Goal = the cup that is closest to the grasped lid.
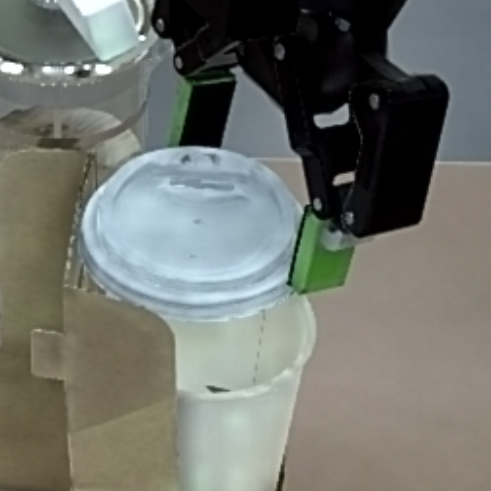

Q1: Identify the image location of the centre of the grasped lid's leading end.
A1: [195, 242]
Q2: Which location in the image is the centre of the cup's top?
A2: [206, 319]
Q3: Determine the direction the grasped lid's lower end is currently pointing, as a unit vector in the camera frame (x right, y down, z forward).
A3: [-0.02, 0.77, 0.64]
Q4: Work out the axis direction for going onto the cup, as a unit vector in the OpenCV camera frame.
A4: [-0.01, 0.77, 0.63]
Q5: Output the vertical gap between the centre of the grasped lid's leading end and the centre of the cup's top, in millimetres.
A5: 44.4 mm
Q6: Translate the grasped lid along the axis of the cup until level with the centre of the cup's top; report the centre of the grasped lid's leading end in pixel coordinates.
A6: [190, 325]
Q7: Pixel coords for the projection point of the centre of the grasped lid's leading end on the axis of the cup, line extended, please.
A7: [212, 236]
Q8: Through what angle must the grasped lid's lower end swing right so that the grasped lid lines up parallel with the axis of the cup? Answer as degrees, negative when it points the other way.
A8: +1
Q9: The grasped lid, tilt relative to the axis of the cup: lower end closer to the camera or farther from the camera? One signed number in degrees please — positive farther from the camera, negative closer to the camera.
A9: 0
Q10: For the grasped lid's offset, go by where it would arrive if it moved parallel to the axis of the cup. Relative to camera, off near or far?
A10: Near
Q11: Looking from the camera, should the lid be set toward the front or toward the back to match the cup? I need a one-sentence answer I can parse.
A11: It should be set toward the back.
